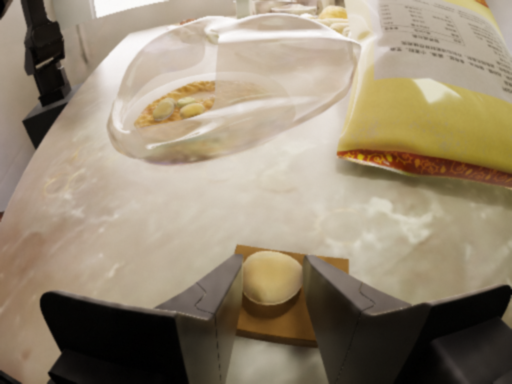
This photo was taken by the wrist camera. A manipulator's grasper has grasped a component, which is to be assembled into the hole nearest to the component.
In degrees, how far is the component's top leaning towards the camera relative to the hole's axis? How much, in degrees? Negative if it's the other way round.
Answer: -10
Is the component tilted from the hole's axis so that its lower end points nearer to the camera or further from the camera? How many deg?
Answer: Nearer, 10°
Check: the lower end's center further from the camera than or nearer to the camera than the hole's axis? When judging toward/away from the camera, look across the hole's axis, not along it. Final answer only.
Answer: Nearer
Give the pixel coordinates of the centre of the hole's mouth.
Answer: (269, 290)
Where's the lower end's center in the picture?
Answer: (270, 282)
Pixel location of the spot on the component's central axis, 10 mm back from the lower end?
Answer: (272, 268)
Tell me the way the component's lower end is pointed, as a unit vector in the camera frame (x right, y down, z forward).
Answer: [-0.03, 0.83, 0.56]
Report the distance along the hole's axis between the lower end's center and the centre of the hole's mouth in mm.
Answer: 15.1 mm
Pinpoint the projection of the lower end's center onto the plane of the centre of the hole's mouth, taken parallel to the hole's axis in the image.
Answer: (270, 295)
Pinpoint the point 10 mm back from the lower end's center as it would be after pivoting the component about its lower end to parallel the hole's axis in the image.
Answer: (271, 271)
